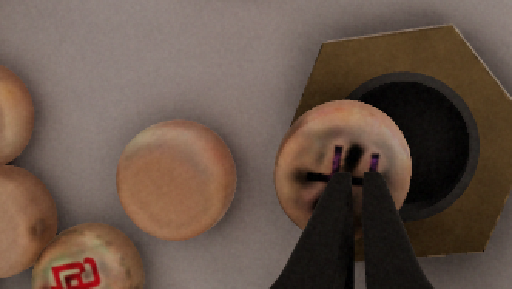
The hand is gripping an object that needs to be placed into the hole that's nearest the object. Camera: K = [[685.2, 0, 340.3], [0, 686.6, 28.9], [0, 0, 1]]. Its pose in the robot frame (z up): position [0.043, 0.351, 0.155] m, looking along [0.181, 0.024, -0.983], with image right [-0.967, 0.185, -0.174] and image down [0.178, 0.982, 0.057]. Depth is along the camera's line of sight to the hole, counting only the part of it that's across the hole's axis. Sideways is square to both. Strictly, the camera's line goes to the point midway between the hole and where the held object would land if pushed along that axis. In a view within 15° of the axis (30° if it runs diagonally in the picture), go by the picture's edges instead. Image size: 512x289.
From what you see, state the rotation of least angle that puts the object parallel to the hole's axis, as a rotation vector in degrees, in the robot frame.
[6, 7, 0]
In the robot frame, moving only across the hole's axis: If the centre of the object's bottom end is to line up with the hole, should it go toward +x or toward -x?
-x
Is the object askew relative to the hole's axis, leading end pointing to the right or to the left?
Left
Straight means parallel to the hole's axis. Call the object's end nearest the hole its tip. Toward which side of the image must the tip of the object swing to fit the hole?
Right
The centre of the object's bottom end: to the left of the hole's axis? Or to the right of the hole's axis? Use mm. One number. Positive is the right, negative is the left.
-9.5
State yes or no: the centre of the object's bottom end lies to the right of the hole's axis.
No
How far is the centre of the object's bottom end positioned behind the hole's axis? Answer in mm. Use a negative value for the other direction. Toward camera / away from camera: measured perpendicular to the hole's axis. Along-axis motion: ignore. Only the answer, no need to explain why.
7.0
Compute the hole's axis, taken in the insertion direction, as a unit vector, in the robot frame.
[0.00, 0.00, -1.00]
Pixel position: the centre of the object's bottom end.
[343, 161]
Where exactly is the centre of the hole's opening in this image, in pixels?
[402, 147]
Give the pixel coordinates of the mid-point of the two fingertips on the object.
[358, 193]
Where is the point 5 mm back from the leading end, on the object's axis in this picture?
[342, 169]
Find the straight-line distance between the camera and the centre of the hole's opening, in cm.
15.0 cm
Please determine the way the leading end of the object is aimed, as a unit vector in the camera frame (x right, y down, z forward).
[0.03, -0.14, 0.99]
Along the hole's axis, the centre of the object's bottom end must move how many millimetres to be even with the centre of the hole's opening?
Hard to tell when looking along the axis: about 4 to 20 mm. A side view would help.
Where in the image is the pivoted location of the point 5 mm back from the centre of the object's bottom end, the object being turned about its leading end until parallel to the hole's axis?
[338, 167]
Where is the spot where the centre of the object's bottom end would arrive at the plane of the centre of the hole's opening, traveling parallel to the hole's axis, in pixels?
[348, 153]
